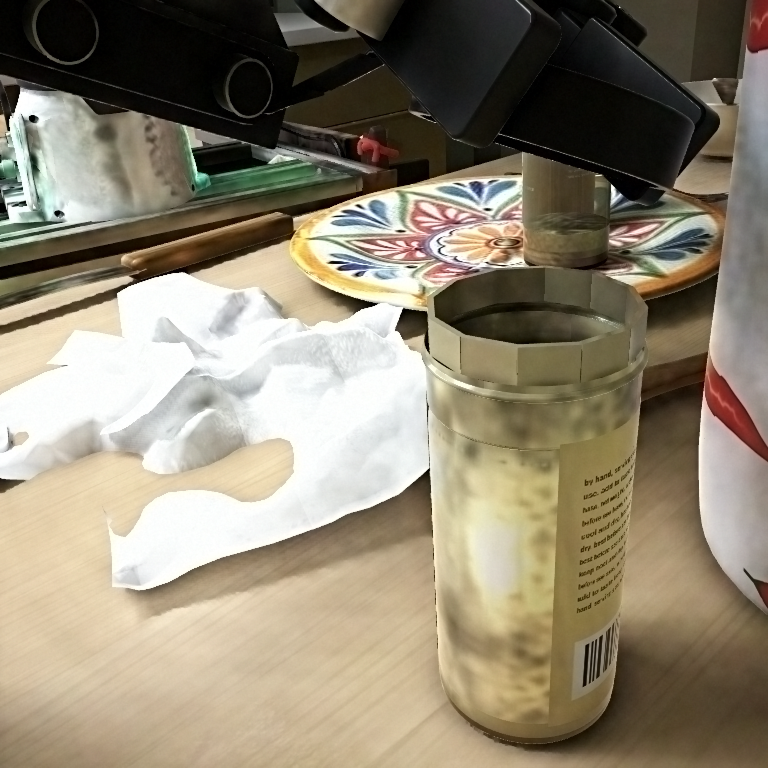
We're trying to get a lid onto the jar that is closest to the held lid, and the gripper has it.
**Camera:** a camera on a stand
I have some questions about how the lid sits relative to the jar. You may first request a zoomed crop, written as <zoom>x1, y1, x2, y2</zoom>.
<zoom>250, 30, 720, 500</zoom>
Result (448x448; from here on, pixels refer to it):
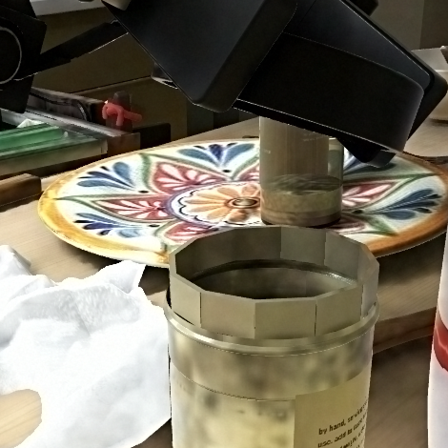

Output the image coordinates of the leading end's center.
(274, 115)

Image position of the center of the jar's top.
(269, 259)

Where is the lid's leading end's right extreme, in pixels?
(400, 154)

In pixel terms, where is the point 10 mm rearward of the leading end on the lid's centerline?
(291, 63)

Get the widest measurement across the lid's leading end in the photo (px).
262 px

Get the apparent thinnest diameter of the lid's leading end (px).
10 px

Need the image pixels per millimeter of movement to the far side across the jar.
1.8

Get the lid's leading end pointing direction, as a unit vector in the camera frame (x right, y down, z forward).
[-0.28, 0.92, 0.28]

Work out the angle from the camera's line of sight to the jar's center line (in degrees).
68.2°

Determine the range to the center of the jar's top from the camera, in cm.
16.8 cm

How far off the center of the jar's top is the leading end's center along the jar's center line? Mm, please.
29.9 mm

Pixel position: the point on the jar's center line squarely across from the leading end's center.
(273, 115)

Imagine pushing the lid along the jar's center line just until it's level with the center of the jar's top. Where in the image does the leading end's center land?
(270, 259)

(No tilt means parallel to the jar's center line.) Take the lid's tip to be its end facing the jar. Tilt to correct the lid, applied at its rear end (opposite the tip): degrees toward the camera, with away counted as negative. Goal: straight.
14.0°

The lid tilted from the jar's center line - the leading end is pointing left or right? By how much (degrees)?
Left, 17.8°

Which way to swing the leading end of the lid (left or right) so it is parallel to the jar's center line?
Right
